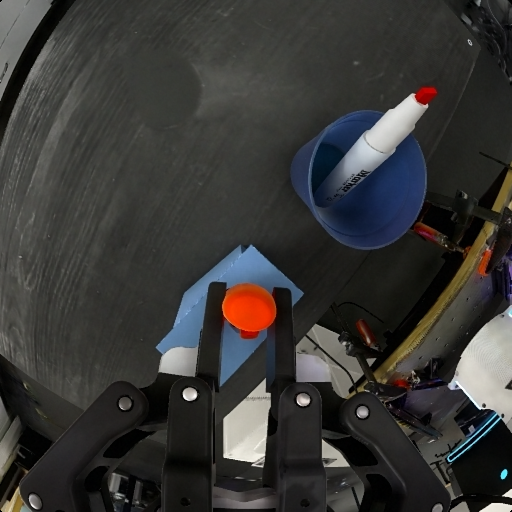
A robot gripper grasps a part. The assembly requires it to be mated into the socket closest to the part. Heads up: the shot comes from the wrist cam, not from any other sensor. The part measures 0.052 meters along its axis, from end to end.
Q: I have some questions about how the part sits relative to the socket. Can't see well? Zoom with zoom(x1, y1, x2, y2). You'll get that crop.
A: zoom(200, 250, 320, 370)
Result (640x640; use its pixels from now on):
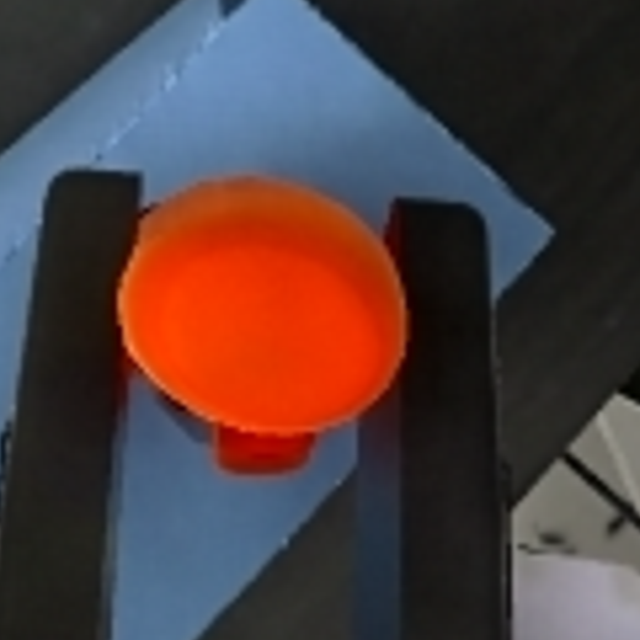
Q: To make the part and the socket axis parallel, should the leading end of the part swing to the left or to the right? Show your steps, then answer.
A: Leading end at (243, 272)
50 mm back along its center line: (273, 344)
If it were straight, that would be at (344, 292)
The difference has a component of 70.4 px to the left
At about 16.99 px/mm, that's 70.4 / 16.99 = 4.1 mm
Its rear end leans asin(4.1 / 50) = 5° that way, so its leading end points to the right
So: left
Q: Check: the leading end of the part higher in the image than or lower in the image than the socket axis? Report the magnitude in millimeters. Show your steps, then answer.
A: Leading end at (243, 272), socket at (229, 303)
Gap along the axis ≈ 1.3 mm
Pushed straight in, it lands at (242, 272)
Its miss has a component of 31.8 px toward the top of the picture
Scale that way ≈ 10.32 px/mm
Offset = 31.8 / 10.32 = 3.1 mm
So: higher, 3.1 mm
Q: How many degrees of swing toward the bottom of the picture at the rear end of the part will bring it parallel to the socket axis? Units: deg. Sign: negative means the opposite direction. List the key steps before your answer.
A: Leading end at (243, 272)
50 mm back along its center line: (273, 344)
If it were straight, that would be at (344, 292)
The difference has a component of 51.4 px toward the bottom of the picture
At about 17.06 px/mm, that's 51.4 / 17.06 = 3.0 mm
Its rear end leans asin(3.0 / 50) = 3° that way, so its leading end points toward the top of the picture
So: -3
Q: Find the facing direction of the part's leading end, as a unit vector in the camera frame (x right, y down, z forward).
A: [-0.08, 0.10, 0.99]
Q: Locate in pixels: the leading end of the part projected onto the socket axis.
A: (230, 304)
